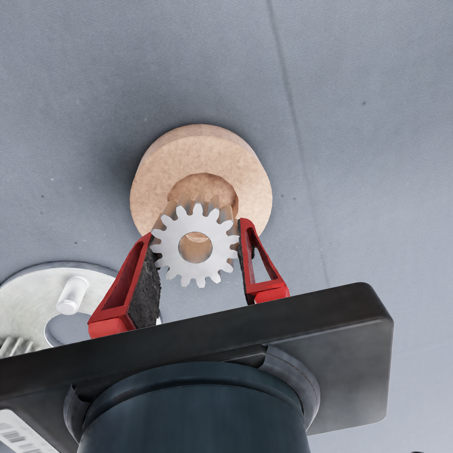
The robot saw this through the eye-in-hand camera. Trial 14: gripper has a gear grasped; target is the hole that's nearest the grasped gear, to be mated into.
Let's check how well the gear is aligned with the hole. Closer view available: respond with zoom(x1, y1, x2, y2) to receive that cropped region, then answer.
zoom(120, 120, 300, 300)
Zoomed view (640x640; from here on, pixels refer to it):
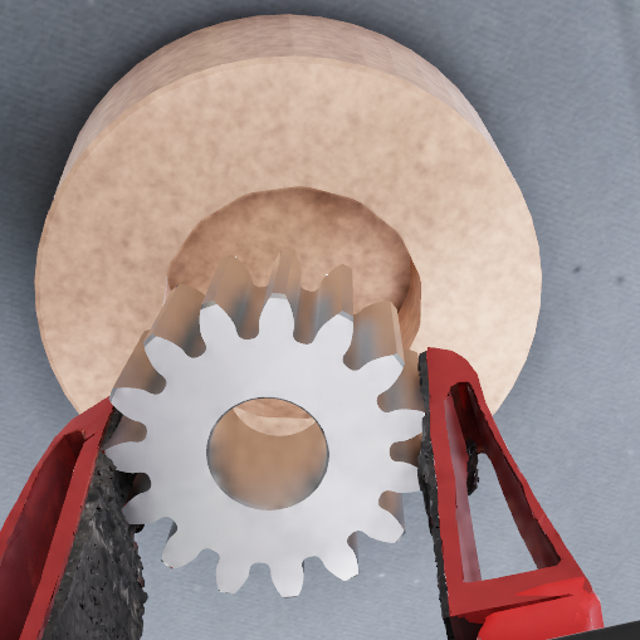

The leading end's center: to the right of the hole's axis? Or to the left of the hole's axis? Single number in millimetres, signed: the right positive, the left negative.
-3.2

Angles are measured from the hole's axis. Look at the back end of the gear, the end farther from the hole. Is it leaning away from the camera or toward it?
Toward it

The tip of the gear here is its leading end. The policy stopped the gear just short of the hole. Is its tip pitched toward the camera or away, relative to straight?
Its tip is pitched away from the camera.

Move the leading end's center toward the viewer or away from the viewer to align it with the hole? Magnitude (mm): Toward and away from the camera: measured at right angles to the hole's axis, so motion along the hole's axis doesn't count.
2.9 mm away

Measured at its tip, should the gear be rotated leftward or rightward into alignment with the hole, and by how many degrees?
Leftward, 4°

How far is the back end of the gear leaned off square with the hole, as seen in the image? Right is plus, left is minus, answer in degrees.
-4°

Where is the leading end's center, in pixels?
(278, 387)

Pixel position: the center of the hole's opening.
(293, 309)

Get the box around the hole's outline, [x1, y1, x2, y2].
[161, 186, 420, 418]

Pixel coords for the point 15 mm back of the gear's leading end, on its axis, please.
(272, 424)

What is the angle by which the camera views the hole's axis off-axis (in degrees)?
27

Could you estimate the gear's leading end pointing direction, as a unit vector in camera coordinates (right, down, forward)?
[-0.03, -0.33, 0.94]

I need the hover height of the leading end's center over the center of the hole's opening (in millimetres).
31.0

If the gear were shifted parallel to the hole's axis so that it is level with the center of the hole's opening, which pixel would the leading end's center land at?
(273, 295)
